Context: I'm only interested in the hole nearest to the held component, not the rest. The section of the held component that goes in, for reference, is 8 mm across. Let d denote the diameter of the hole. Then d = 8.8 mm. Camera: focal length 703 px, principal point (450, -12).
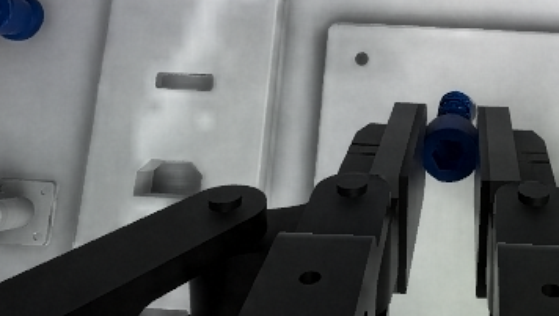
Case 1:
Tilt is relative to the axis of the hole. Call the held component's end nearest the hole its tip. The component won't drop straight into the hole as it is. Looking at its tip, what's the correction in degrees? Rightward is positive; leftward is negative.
-2°
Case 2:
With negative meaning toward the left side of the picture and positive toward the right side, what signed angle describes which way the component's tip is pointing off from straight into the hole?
+2°
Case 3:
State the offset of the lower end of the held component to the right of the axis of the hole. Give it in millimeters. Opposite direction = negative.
-1
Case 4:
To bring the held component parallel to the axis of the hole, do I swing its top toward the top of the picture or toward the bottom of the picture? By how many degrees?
24° up
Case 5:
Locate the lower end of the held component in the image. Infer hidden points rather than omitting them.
(455, 105)
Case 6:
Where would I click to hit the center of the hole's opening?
(460, 110)
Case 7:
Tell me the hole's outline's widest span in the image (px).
32
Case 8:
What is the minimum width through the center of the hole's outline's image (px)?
31
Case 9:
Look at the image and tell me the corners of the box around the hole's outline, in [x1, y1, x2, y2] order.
[444, 94, 476, 126]
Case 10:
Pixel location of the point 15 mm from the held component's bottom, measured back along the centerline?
(452, 130)
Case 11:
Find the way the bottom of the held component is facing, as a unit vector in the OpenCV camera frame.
[0.05, -0.21, 0.98]
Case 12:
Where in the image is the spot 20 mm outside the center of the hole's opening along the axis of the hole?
(459, 106)
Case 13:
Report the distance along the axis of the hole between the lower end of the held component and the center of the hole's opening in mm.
Can't tell exactly when looking along the axis: probably 13 to 34 mm. A look from the side would settle it.
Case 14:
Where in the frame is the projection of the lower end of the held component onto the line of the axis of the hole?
(459, 106)
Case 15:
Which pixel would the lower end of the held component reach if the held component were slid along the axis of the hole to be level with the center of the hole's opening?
(456, 110)
